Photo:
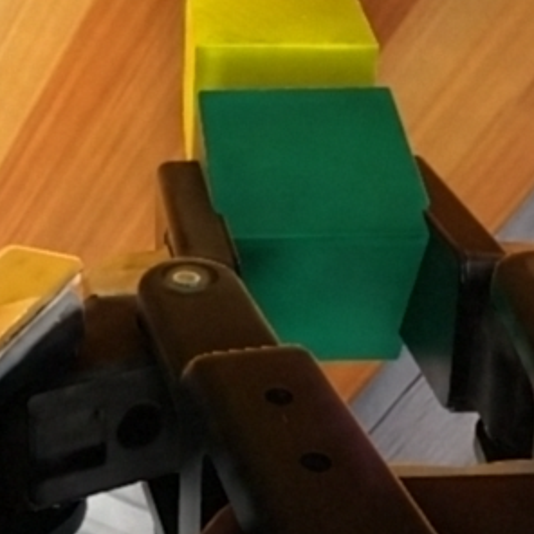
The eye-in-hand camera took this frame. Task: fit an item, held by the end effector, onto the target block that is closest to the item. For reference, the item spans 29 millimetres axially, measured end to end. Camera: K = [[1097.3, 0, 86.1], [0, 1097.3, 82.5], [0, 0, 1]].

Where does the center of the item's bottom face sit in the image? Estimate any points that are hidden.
(283, 153)

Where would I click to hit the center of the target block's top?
(281, 126)

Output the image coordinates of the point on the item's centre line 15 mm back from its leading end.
(298, 226)

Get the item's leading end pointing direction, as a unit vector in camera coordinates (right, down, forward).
[-0.02, -0.67, 0.74]

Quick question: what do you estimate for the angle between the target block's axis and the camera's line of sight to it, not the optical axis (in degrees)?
31

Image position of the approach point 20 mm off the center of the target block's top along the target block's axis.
(297, 193)

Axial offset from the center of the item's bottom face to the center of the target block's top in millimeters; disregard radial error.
7.5 mm

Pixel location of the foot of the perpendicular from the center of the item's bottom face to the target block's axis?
(286, 150)

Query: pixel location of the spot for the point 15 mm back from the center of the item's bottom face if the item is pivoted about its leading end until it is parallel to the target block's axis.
(295, 206)

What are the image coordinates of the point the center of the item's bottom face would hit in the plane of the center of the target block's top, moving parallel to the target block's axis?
(277, 130)

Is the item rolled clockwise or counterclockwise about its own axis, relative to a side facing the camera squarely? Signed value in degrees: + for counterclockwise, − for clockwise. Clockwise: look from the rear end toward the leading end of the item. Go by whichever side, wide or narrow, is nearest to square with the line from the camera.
-15

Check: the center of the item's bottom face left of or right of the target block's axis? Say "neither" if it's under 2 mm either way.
neither

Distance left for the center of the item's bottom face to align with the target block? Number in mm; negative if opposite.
-0.7

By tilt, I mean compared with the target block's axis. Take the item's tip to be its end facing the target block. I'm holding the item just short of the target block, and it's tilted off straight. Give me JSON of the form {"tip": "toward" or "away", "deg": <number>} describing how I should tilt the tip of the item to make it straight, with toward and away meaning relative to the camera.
{"tip": "away", "deg": 15}
